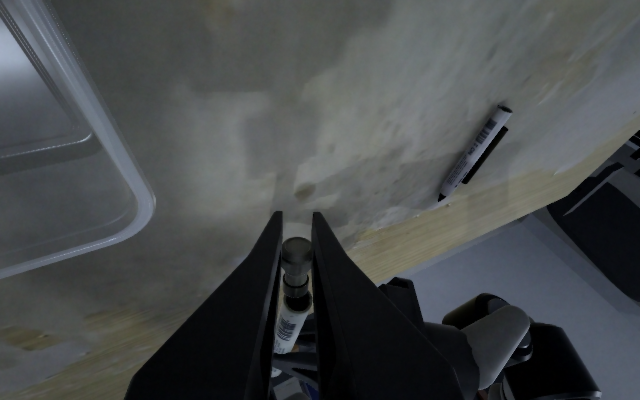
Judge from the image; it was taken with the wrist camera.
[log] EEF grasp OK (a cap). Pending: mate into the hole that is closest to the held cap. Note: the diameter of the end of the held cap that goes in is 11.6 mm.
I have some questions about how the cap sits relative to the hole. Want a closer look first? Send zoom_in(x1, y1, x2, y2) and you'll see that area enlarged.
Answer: zoom_in(230, 250, 340, 360)
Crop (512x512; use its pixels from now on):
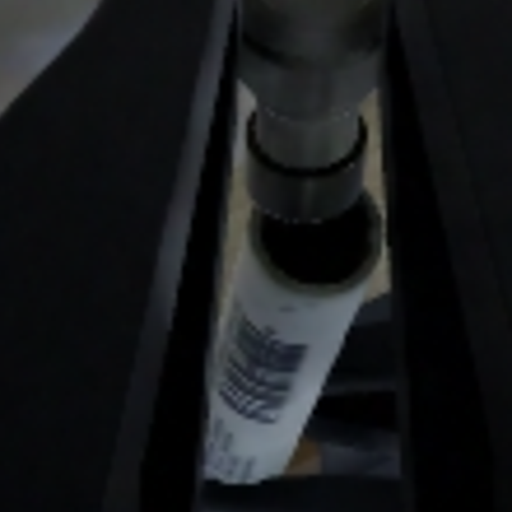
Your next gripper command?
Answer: Swing the cap's rear end 10.9 deg to the right and 12.9 deg nearer to the camera, pivoting on its leading end. Shift the cap 3.0 mm to the right and 2.8 mm further from the camera. Then guide it straight in.
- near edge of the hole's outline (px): (299, 281)
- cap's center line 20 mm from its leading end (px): (312, 19)
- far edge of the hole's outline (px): (334, 178)
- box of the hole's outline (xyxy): [260, 175, 373, 285]
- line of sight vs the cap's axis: 42.6 deg
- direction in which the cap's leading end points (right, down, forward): [-0.08, 0.86, 0.51]
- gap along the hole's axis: 14.3 mm
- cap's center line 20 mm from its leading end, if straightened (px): (340, 68)
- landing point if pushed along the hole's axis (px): (282, 243)
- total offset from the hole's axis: 4.1 mm
